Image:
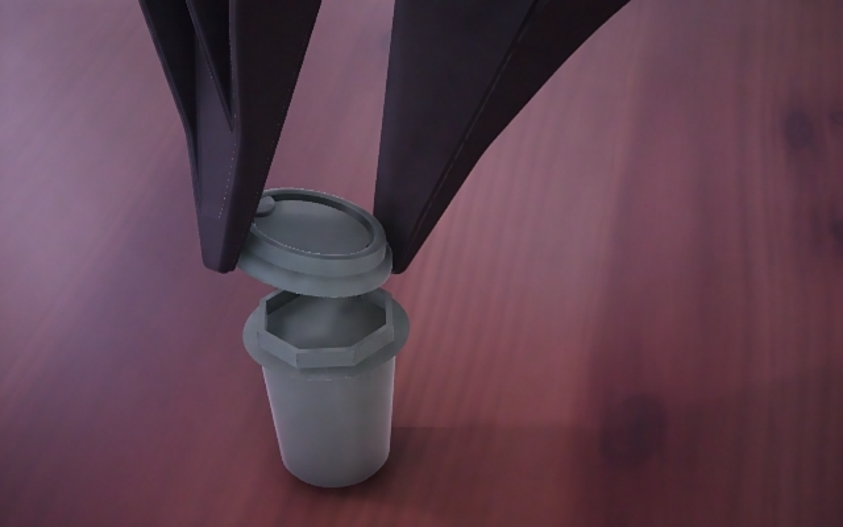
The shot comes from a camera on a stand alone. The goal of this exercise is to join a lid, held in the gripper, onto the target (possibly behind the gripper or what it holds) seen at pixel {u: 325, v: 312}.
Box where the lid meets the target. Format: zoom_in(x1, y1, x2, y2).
zoom_in(140, 90, 450, 400)
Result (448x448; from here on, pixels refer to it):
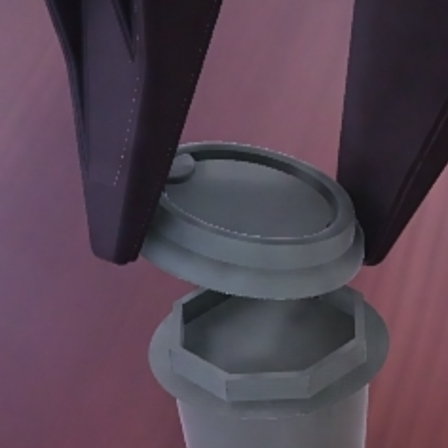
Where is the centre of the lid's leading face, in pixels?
(240, 234)
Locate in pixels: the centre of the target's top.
(267, 321)
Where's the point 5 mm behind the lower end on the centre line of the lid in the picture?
(246, 204)
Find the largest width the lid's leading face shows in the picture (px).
251 px
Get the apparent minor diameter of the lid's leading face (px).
116 px
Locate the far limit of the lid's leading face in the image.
(234, 177)
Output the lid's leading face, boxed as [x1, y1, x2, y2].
[116, 175, 362, 299]
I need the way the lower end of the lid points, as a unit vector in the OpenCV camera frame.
[-0.22, 0.86, 0.45]
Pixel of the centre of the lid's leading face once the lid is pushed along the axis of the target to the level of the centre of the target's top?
(246, 314)
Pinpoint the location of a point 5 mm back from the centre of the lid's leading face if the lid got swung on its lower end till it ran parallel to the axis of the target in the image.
(238, 205)
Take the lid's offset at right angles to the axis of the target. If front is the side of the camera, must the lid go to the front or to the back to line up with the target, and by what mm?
To the front, 2.1 mm.
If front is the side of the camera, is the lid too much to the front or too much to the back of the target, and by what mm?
Too much to the back, 2.1 mm.
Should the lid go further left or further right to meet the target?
right
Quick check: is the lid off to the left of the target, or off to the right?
It's off to the left.
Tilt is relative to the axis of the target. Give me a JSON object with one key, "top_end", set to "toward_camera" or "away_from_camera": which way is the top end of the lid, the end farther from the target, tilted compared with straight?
{"top_end": "away_from_camera"}
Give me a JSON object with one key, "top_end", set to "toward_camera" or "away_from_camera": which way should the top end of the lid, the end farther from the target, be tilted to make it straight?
{"top_end": "toward_camera"}
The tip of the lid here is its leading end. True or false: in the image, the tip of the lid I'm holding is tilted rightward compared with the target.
False
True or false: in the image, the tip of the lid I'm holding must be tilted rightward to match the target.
True
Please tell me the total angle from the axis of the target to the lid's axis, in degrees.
15 degrees
